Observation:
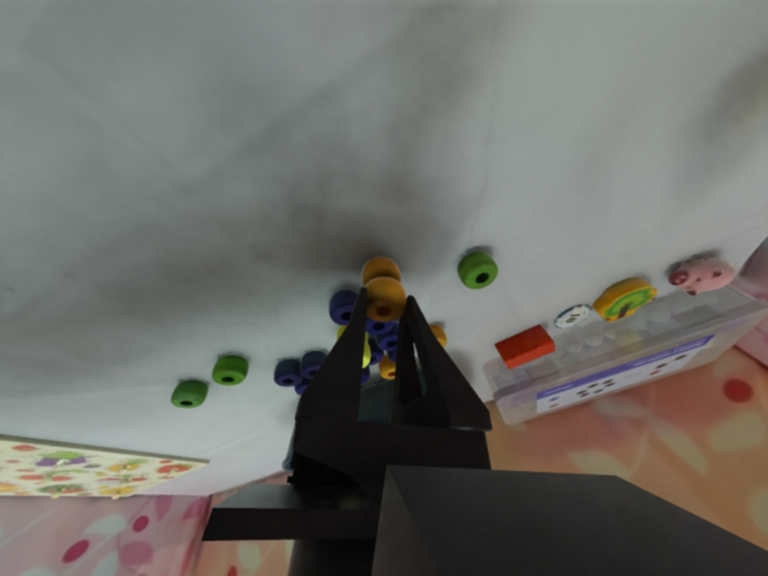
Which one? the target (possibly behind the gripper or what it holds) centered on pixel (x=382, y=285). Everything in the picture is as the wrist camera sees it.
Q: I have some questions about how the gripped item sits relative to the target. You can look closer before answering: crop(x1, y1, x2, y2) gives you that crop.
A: crop(330, 230, 430, 330)
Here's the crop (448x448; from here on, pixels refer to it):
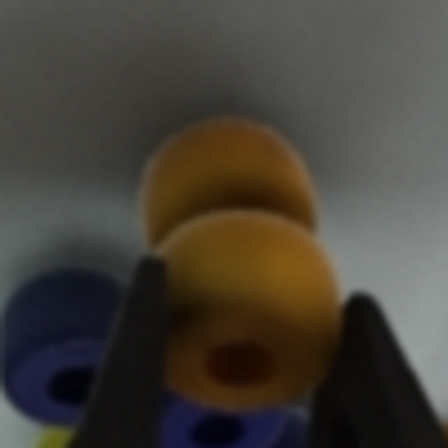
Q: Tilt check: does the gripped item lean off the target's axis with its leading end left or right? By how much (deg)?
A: Right, 11°
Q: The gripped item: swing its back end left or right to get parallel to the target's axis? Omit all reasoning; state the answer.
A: Right
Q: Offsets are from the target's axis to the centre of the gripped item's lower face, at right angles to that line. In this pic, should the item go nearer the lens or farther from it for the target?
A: Farther
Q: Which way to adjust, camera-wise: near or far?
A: Far.
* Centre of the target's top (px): (237, 248)
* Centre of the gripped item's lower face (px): (242, 264)
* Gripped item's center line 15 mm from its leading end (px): (241, 344)
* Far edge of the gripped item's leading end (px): (255, 317)
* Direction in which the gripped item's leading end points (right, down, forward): [0.01, -0.75, 0.66]
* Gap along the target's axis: 8.3 mm
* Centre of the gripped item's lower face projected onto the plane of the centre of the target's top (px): (233, 228)
